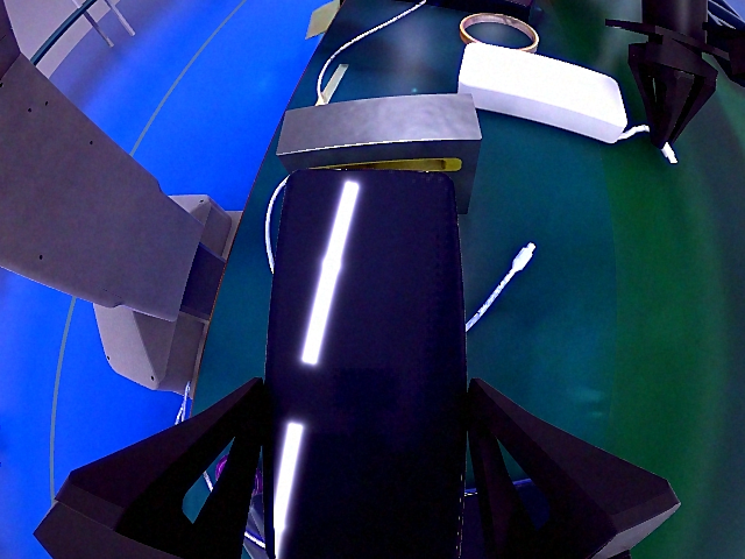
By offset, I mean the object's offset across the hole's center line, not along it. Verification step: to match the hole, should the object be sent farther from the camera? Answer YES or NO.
YES
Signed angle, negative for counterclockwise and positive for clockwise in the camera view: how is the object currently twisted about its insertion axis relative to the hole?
10°
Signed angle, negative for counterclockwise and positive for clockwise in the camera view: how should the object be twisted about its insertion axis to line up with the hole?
-10°
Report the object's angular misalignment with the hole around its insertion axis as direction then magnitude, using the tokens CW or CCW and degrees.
CW 10
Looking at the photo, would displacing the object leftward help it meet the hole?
No
